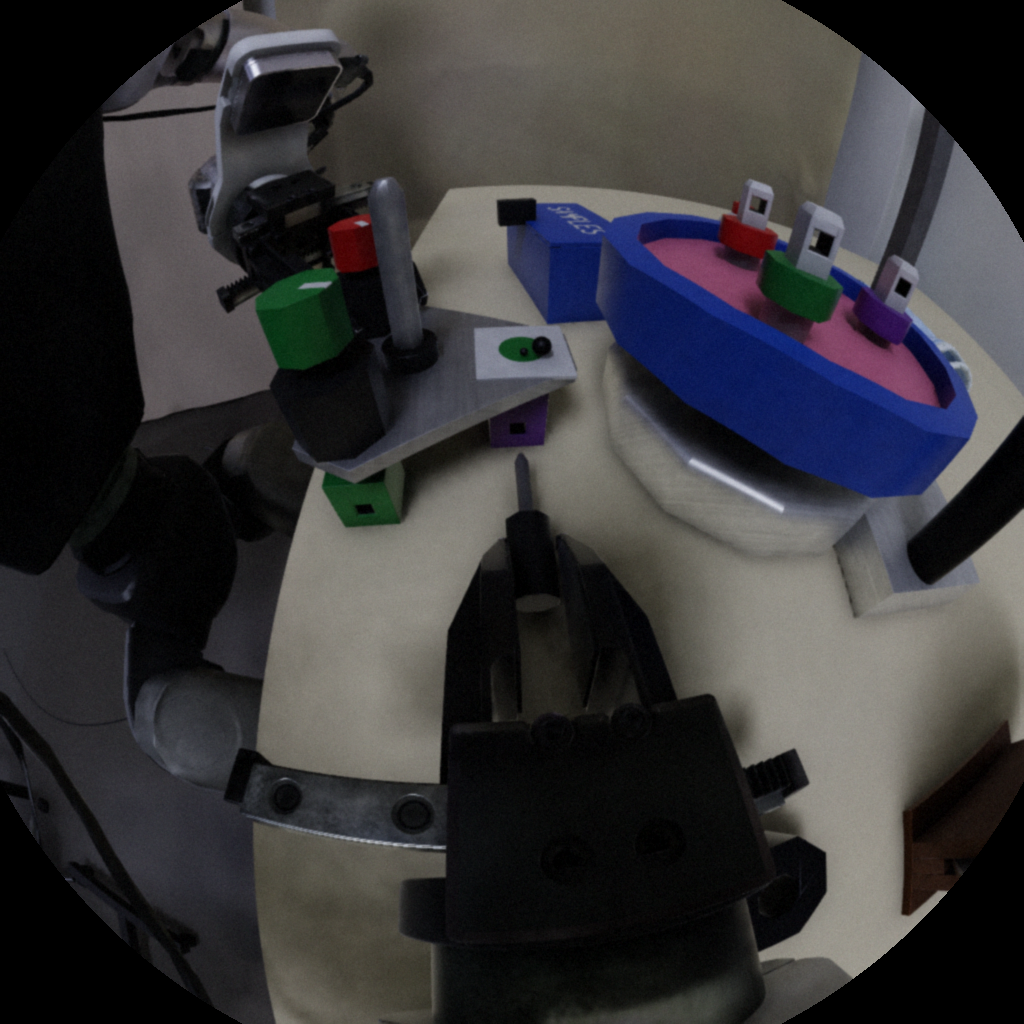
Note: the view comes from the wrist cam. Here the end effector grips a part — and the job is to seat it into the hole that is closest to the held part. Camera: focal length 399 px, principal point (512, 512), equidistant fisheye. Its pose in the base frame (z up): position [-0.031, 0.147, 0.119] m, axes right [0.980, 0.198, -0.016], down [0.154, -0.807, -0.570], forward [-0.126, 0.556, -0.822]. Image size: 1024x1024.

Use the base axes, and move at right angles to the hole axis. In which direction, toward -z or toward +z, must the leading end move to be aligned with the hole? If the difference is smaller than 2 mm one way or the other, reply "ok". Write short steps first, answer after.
Move to the right ≈ 0.3 mm, along [0.96, 0.28, 0.09]
Move further from the camera ≈ 2.5 mm, along [0.08, 0.05, -1.00]
z: 0.3 × 0.09 + 2.5 × -1.0 = -2.5 mm
So: -z
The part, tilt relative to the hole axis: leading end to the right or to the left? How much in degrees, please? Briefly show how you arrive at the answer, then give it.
Leading end at (520, 454)
50 mm back along its center line: (533, 581)
If it were straight, that would be at (537, 581)
The difference has a component of 3.6 px to the left
At about 3.41 px/mm, that's 3.6 / 3.41 = 1.1 mm
Its tail end leans asin(1.1 / 50) = 1° that way, so its leading end points to the right
So: right, 1 degree
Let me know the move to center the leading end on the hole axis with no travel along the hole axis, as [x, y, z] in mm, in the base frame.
[0.5, 0.2, -2.4]
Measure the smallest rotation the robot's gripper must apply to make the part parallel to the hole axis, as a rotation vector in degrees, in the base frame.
[1, 0, 1]
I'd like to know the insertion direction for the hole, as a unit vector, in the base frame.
[-0.28, 0.96, 0.02]
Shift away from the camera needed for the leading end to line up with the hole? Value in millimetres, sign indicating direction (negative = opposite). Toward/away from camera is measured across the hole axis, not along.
+2.5
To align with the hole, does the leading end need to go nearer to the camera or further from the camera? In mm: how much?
further, 2.5 mm
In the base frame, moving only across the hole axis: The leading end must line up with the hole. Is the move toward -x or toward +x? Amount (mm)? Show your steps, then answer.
Move to the right ≈ 0.3 mm, along [0.96, 0.28, 0.09]
Move further from the camera ≈ 2.5 mm, along [0.08, 0.05, -1.00]
x: 0.3 × 0.96 + 2.5 × 0.08 = 0.5 mm
So: +x, 0.5 mm
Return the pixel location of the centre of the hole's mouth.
(518, 429)
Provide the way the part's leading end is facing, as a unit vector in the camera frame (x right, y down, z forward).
[-0.06, -0.83, 0.56]
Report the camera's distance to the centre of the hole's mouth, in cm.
15.7 cm
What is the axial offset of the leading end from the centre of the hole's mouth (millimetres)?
15.3 mm
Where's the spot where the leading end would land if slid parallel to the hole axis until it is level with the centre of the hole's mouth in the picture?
(516, 425)
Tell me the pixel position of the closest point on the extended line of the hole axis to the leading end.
(521, 458)
